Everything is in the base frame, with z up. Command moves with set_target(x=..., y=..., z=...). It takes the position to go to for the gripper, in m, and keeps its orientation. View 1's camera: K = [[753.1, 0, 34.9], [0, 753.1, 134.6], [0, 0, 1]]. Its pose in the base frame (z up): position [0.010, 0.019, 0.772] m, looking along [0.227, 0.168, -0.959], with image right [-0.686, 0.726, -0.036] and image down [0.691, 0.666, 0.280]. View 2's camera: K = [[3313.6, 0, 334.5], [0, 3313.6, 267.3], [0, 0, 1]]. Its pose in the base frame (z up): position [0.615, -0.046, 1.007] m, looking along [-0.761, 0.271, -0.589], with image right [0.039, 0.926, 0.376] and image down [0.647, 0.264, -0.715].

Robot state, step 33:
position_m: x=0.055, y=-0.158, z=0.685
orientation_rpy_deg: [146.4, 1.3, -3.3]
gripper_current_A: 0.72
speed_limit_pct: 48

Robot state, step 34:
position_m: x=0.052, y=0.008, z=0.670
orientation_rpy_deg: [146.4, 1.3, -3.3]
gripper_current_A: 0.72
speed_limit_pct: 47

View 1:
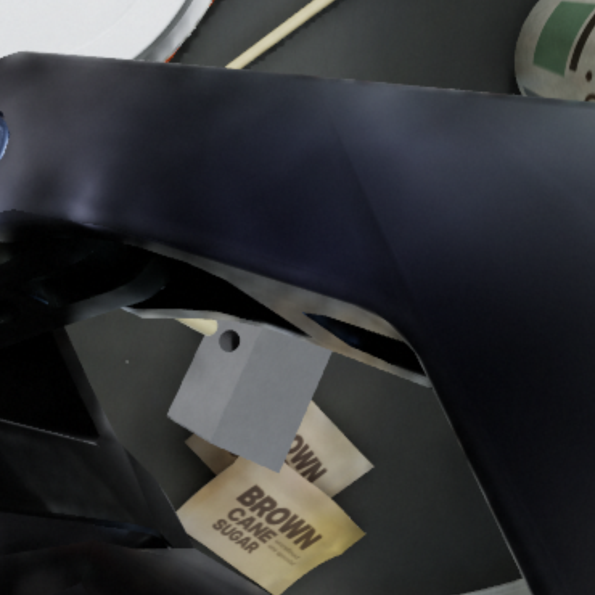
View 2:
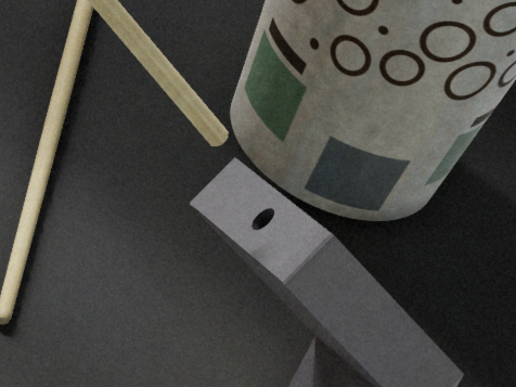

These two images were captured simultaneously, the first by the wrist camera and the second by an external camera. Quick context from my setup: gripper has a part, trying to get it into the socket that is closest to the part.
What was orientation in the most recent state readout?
[146.4, 1.3, -3.3]
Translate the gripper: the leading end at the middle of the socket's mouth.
set_target(x=0.055, y=0.023, z=0.655)
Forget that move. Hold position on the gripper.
set_target(x=0.052, y=0.008, z=0.670)
